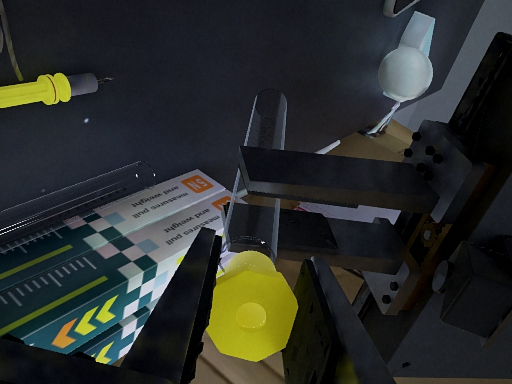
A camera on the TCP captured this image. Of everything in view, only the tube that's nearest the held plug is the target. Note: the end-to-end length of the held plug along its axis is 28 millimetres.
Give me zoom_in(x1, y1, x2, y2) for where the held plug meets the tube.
zoom_in(140, 154, 370, 384)
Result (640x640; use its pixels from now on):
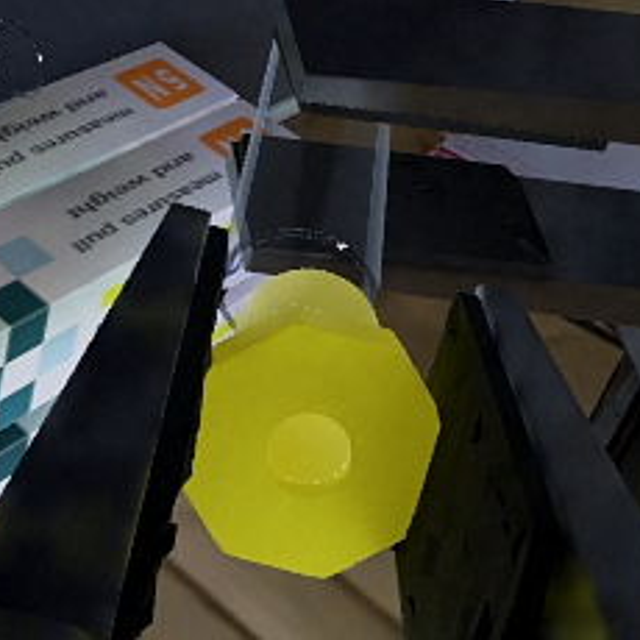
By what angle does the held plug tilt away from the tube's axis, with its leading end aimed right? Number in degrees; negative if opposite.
-3
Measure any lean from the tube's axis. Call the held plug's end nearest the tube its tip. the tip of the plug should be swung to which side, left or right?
right
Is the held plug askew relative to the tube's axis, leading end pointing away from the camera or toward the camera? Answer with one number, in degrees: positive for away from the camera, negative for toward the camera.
20
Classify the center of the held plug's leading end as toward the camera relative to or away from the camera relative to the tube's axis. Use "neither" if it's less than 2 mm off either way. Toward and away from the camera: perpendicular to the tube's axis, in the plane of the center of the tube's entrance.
neither
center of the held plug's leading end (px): (307, 336)
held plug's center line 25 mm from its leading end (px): (308, 437)
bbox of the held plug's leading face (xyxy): [235, 268, 379, 403]
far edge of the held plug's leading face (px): (298, 403)
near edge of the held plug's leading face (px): (316, 268)
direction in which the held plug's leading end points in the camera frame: [-0.02, -0.20, 0.98]
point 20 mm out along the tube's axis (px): (276, 424)
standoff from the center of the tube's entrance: 6 mm
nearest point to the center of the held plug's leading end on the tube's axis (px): (291, 331)
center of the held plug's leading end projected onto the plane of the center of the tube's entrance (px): (312, 302)
